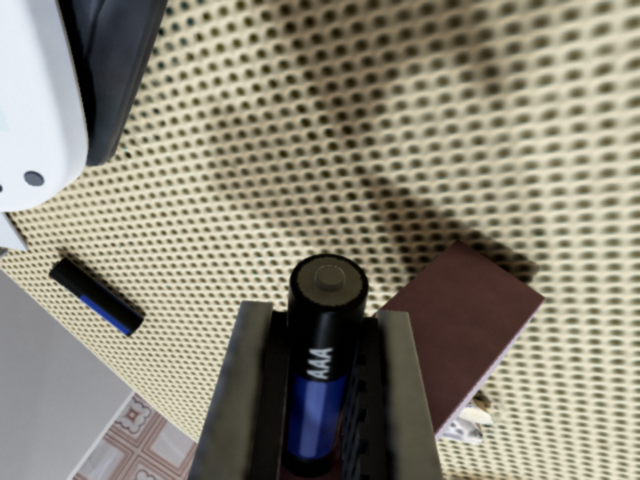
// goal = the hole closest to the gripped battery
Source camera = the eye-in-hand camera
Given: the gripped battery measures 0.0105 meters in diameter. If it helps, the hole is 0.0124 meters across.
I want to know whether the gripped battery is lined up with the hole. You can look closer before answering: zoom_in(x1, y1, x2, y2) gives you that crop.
zoom_in(200, 260, 420, 480)
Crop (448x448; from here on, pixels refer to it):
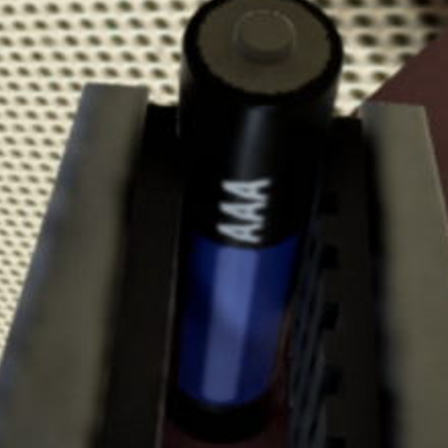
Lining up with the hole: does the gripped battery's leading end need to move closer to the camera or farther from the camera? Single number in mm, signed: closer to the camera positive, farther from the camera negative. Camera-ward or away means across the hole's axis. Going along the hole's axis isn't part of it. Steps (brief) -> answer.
Leading end at (221, 359), hole at (220, 374)
Gap along the axis ≈ 2.9 mm
Pushed straight in, it lands at (217, 373)
Its miss has a component of 0.7 px farther from the camera
Scale that way ≈ 10.46 px/mm
Offset = 0.7 / 10.46 = 0.1 mm
Final answer: 0.1
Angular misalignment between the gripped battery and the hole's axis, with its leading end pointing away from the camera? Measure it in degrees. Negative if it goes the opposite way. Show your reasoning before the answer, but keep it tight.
Leading end at (221, 359)
30 mm back along its center line: (247, 164)
If it were straight, that would be at (273, 180)
The difference has a component of 8.7 px farther from the camera
At about 11.71 px/mm, that's 8.7 / 11.71 = 0.7 mm
Its tail end leans asin(0.7 / 30) = 1° that way, so its leading end points closer to the camera
Final answer: -1
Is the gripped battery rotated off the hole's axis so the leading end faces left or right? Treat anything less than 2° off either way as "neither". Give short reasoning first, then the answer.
Leading end at (221, 359)
30 mm back along its center line: (247, 164)
If it were straight, that would be at (273, 180)
The difference has a component of 29.9 px left
At about 13.93 px/mm, that's 29.9 / 13.93 = 2.1 mm
Its tail end leans asin(2.1 / 30) = 4° that way, so its leading end points right
Final answer: Right
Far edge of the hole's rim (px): (237, 314)
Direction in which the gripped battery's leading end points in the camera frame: [-0.08, 0.72, 0.69]
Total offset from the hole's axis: 0.3 mm
